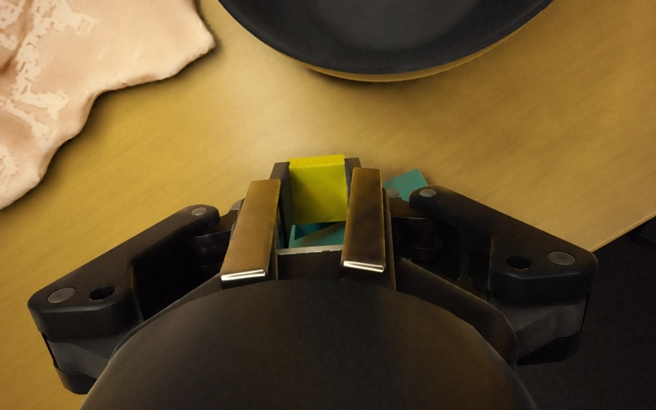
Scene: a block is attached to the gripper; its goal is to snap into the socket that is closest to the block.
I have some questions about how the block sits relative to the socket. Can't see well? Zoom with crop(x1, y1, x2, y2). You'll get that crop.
crop(260, 120, 430, 290)
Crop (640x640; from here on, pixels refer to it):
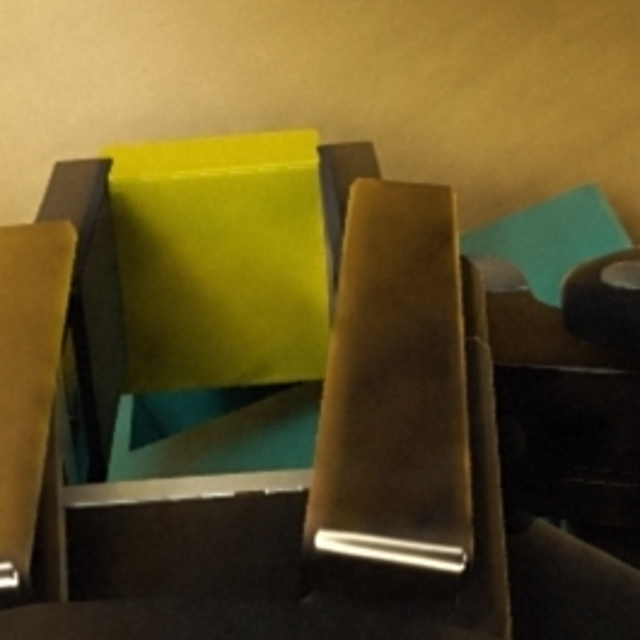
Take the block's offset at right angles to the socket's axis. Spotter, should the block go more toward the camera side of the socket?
No
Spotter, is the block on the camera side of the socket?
Yes
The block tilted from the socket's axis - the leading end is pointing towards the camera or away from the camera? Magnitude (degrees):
2.3° towards
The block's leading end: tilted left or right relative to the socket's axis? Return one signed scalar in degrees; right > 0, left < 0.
-20.2
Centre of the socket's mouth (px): (231, 377)
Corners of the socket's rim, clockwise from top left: (133, 384), (329, 304), (339, 369), (128, 453)
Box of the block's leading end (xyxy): [117, 333, 340, 398]
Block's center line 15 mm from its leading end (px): (217, 244)
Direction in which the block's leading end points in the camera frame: [0.08, 0.93, 0.35]
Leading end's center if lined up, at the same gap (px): (207, 329)
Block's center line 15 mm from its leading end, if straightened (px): (174, 260)
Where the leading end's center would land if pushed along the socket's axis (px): (253, 413)
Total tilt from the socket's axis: 20.3°
